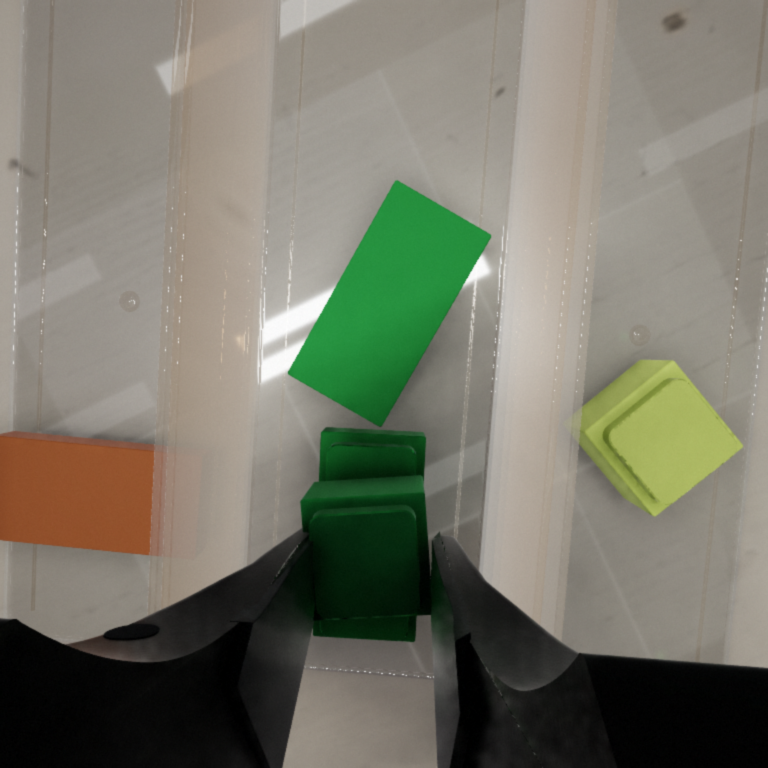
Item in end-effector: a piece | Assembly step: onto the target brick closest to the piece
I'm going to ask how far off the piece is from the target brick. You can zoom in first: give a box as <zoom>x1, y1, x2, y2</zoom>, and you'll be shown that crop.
<zoom>150, 398, 520, 768</zoom>
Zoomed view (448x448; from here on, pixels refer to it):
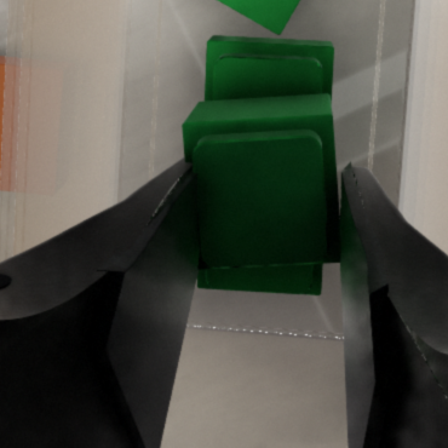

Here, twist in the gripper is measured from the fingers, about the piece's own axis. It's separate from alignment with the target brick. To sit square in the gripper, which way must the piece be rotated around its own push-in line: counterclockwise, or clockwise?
It must be rotated clockwise, by 6.3 degrees.

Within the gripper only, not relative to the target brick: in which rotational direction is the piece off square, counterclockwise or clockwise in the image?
Counterclockwise

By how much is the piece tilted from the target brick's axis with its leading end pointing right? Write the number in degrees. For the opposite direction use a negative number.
1.2
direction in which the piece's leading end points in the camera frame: [0.04, -0.06, 1.00]
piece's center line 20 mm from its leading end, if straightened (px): (263, 195)

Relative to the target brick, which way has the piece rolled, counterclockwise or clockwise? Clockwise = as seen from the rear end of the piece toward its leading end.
counterclockwise
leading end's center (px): (268, 162)

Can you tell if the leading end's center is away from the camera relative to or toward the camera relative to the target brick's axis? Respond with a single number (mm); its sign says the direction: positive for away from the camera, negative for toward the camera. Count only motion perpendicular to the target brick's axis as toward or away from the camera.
-4

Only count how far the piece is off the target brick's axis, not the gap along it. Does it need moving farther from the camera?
Yes.
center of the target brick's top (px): (263, 176)
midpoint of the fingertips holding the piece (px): (268, 157)
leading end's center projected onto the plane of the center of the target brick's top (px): (268, 160)
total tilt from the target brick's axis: 1.2°
